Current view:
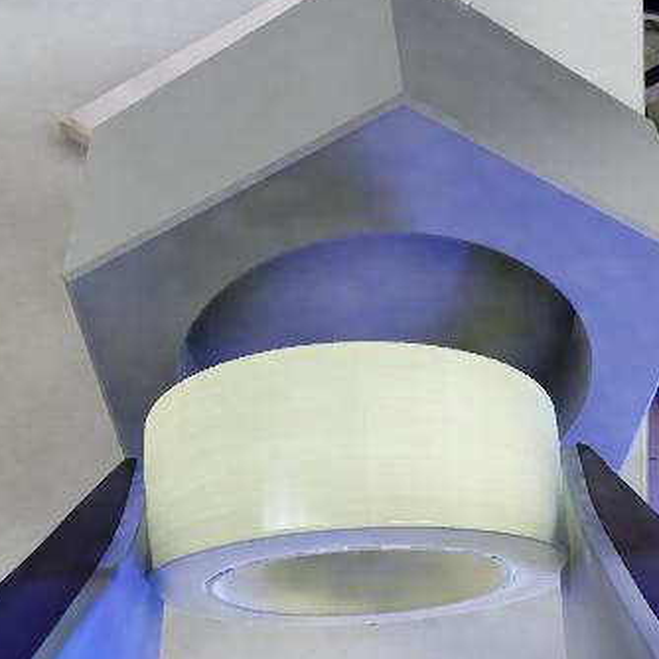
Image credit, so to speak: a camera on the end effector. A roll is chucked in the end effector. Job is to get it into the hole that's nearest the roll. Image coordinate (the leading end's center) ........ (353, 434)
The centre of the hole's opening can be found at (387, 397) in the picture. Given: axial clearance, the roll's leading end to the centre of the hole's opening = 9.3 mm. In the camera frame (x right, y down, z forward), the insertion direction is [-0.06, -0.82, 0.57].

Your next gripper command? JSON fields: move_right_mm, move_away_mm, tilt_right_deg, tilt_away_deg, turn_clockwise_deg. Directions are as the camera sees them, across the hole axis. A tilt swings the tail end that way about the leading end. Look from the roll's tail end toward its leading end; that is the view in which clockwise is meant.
{"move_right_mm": 4.4, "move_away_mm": 4.7, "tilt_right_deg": 1, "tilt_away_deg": -16, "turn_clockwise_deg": 0}
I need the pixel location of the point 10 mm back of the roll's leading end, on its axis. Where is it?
(358, 518)
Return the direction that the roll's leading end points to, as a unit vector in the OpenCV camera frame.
[-0.06, -0.95, 0.32]
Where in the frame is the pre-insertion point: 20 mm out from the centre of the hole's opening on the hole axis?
(400, 533)
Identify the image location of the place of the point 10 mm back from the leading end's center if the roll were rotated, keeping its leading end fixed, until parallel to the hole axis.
(357, 507)
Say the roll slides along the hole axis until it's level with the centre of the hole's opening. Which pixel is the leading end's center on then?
(349, 374)
